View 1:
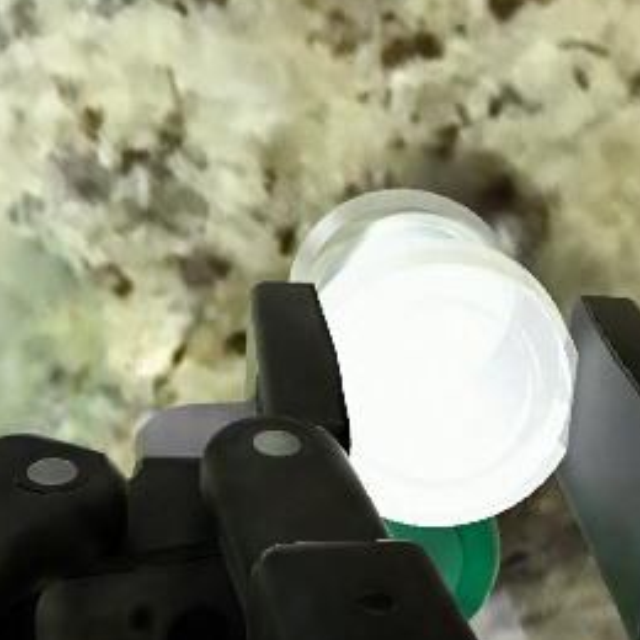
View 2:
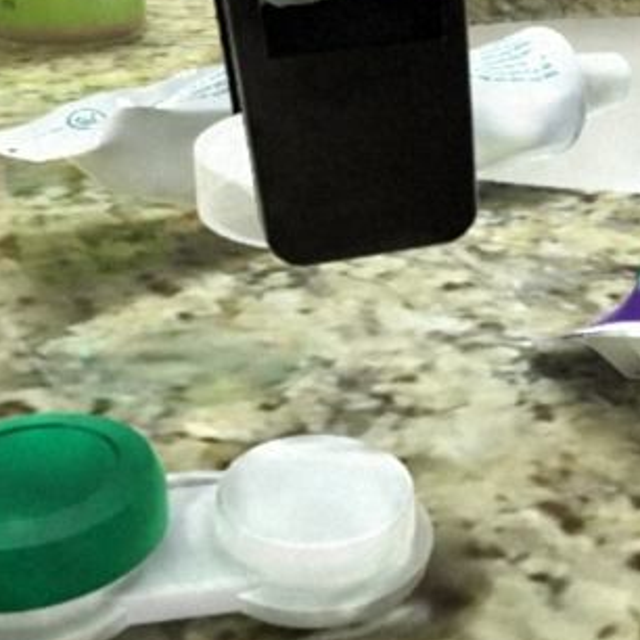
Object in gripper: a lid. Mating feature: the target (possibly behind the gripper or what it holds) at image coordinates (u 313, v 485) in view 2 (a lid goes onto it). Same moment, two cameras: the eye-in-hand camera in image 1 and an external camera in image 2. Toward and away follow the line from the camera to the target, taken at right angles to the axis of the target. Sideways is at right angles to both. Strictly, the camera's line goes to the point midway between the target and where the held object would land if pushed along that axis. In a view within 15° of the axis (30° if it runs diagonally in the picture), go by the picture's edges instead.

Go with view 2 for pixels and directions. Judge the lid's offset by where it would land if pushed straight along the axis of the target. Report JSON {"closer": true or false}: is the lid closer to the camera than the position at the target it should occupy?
{"closer": false}

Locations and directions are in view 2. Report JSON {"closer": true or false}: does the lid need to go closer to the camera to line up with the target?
{"closer": true}

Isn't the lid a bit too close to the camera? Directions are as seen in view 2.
No

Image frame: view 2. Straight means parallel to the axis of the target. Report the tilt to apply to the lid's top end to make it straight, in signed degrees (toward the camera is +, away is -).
-2°

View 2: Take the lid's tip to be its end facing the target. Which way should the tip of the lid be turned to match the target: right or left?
Left

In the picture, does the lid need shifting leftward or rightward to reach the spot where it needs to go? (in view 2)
It needs shifting leftward.

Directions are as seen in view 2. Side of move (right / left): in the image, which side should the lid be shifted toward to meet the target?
Left

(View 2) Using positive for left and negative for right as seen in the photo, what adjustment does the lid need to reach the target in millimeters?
+3.7 mm
